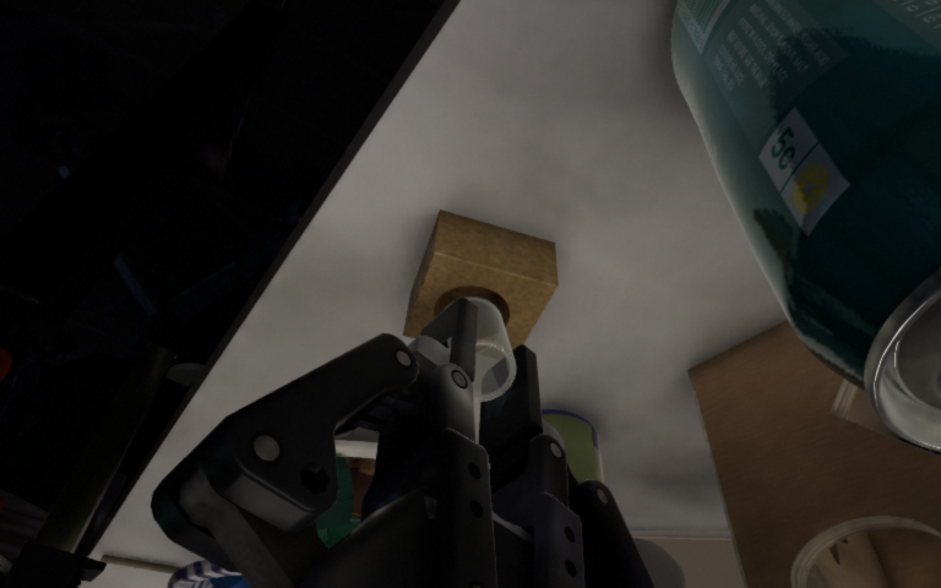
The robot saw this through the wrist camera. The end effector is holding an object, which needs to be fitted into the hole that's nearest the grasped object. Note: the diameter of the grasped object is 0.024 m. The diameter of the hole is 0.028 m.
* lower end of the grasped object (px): (470, 326)
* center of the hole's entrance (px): (471, 313)
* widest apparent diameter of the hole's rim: 76 px
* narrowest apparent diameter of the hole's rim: 53 px
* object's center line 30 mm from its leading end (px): (480, 369)
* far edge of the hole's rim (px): (469, 338)
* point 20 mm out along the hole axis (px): (468, 355)
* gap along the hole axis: 5 mm
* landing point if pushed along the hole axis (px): (470, 316)
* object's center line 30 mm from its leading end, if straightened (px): (465, 393)

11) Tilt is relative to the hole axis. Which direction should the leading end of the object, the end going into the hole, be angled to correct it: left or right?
right

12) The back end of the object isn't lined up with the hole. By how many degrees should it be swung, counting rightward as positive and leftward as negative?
-8°

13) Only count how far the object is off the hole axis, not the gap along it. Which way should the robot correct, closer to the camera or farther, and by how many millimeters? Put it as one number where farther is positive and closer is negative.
-2 mm

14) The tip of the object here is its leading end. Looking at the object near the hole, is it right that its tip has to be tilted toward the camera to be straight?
Yes

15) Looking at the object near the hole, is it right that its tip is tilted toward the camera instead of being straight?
No
